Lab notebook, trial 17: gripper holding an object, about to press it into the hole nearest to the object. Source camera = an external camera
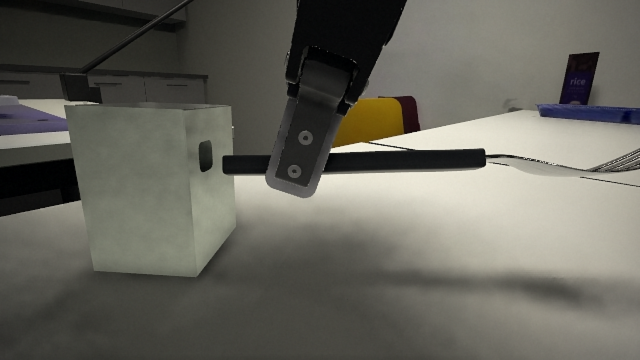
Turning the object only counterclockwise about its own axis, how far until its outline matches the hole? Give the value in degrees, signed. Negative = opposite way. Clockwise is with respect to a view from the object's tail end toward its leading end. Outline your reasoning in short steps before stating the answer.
Across its leading end, its midline runs from (224, 175) to (225, 156)
Matched to the hole, that would run from (226, 175) to (223, 156)
So it's rolled about 21° clockwise
So: 21

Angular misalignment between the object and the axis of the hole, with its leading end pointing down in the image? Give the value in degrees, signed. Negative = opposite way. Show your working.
Leading end at (225, 165)
50 mm back along its center line: (336, 163)
If it were straight, that would be at (336, 171)
The difference has a component of 7.9 px up in the image
At about 2.27 px/mm, that's 7.9 / 2.27 = 3.5 mm
Its tail end leans asin(3.5 / 50) = 4° that way, so its leading end points down in the image
So: 4

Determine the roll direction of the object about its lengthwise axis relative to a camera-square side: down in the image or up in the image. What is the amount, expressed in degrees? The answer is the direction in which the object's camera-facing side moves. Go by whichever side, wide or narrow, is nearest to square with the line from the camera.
up, 9°

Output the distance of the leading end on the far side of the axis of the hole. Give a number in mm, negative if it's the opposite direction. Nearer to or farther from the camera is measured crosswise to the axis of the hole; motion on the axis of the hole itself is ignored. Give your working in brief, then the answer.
Leading end at (225, 165), hole at (206, 156)
Gap along the axis ≈ 6.4 mm
Pushed straight in, it lands at (211, 165)
Its miss has a component of 5.2 px farther from the camera
Scale that way ≈ 0.93 px/mm
Offset = 5.2 / 0.93 = 5.6 mm
So: 5.6

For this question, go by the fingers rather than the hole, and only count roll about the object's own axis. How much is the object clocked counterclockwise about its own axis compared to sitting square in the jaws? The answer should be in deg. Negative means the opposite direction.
-27
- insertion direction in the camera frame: [-1.00, -0.05, 0.04]
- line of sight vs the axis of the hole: 67°
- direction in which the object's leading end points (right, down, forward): [-1.00, 0.02, 0.05]
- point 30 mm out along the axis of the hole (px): (275, 159)
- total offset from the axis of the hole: 6.9 mm
